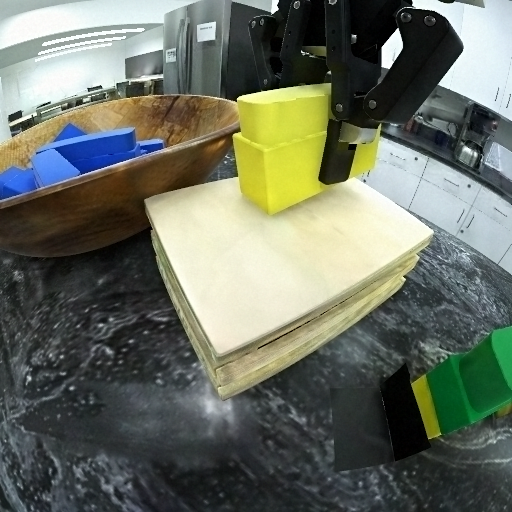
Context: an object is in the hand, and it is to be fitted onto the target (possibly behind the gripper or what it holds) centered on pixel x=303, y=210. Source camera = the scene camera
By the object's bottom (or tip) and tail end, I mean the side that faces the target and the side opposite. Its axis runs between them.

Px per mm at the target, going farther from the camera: 0.9
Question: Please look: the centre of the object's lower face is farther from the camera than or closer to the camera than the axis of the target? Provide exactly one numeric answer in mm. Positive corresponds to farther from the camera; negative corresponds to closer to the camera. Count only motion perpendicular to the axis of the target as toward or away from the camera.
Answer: 29.2
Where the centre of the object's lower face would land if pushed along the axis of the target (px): (311, 190)
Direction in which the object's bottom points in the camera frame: [0.09, 0.67, 0.74]
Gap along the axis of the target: 10.4 mm
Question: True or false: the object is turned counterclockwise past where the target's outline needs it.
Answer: True
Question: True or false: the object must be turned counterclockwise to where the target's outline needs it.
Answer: False
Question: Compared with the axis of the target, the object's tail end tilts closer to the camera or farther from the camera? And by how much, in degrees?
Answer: 8° closer
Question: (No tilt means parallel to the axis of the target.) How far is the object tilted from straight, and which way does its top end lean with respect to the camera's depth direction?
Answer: 8 degrees, top end toward the camera
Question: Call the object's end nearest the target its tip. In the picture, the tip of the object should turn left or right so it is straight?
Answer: left
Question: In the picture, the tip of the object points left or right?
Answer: right
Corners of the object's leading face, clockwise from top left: (239, 191), (343, 152), (375, 168), (269, 216)
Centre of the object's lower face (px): (314, 176)
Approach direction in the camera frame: [-0.08, 0.74, 0.67]
